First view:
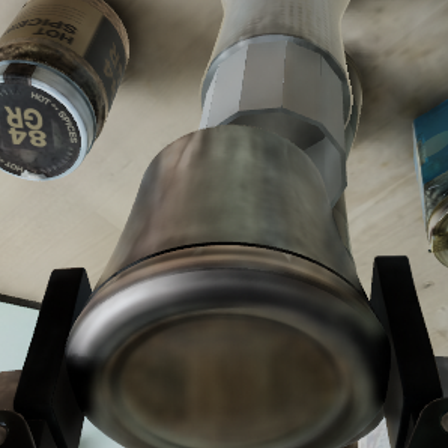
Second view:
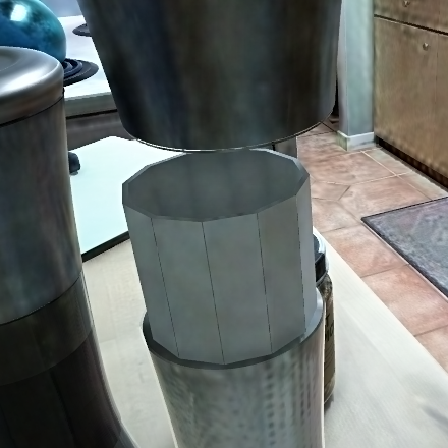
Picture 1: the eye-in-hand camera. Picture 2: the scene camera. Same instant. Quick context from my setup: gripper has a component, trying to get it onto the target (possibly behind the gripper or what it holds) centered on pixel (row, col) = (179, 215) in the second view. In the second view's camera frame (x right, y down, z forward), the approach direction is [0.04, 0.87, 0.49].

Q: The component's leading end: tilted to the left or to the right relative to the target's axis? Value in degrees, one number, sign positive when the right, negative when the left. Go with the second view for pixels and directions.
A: 1
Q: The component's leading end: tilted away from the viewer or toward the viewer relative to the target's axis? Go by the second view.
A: away
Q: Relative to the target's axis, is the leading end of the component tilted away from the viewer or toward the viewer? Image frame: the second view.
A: away
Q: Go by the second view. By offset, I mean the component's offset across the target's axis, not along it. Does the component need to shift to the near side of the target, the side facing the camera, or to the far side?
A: near
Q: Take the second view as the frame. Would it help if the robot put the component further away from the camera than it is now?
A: No
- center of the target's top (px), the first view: (269,174)
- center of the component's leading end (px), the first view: (232,203)
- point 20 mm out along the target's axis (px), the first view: (265,222)
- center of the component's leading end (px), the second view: (230,108)
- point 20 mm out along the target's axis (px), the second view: (203,93)
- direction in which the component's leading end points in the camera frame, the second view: [0.04, 0.83, 0.56]
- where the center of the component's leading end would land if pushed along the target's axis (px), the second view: (237,165)
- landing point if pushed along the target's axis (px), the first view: (236,171)
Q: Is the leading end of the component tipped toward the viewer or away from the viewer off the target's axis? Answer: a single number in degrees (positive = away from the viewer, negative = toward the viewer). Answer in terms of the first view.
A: 2
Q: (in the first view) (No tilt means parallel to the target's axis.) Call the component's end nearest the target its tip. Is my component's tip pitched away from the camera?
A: Yes.
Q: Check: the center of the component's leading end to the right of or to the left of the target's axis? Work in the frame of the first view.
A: left
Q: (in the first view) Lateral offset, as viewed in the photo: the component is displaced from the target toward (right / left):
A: Left
